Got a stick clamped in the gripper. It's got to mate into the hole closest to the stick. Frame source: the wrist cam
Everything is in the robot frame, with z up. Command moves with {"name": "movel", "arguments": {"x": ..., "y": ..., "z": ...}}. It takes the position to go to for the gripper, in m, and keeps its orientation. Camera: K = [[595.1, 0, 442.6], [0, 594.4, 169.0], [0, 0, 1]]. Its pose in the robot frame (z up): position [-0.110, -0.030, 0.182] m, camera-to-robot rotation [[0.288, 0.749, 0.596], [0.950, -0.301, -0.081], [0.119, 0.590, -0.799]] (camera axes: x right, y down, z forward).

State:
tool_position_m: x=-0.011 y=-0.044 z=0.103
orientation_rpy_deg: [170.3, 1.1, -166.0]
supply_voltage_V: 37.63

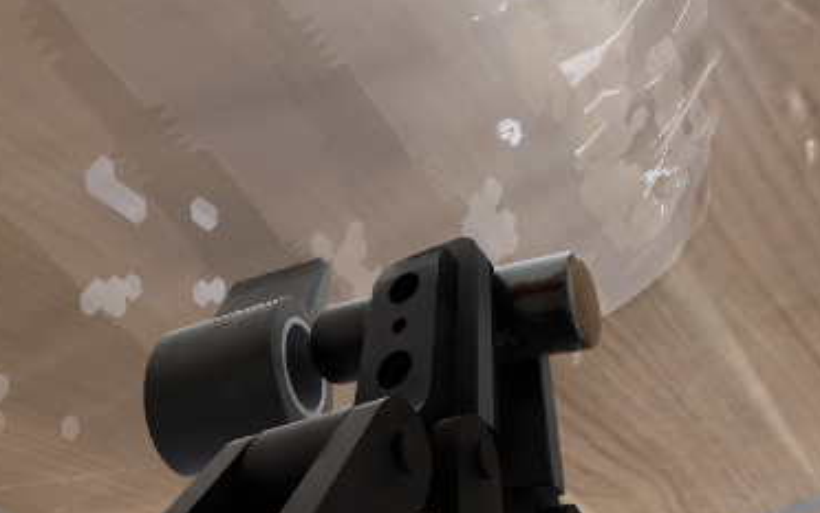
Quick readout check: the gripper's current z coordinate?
0.103

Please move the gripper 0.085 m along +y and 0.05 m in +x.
{"name": "movel", "arguments": {"x": 0.039, "y": 0.041, "z": 0.103}}
